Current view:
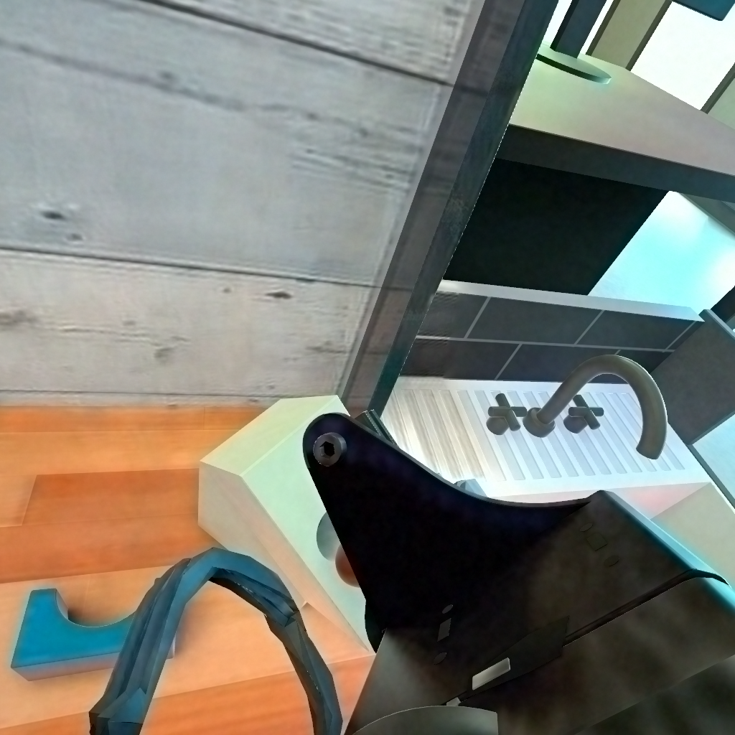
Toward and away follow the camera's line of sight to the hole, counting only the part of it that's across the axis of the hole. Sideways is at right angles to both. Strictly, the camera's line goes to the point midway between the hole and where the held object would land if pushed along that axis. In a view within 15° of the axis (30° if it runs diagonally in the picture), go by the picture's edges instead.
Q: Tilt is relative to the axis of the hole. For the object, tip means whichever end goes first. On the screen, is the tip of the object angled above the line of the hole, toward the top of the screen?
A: No

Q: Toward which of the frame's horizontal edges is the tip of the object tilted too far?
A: Toward the bottom edge

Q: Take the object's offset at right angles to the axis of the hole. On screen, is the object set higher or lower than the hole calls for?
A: lower

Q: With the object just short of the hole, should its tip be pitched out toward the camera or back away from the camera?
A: Back away from the camera

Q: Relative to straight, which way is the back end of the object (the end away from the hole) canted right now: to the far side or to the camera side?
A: Far side

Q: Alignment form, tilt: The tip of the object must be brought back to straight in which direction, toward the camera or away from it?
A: The tip must be brought back 6° away from the camera.
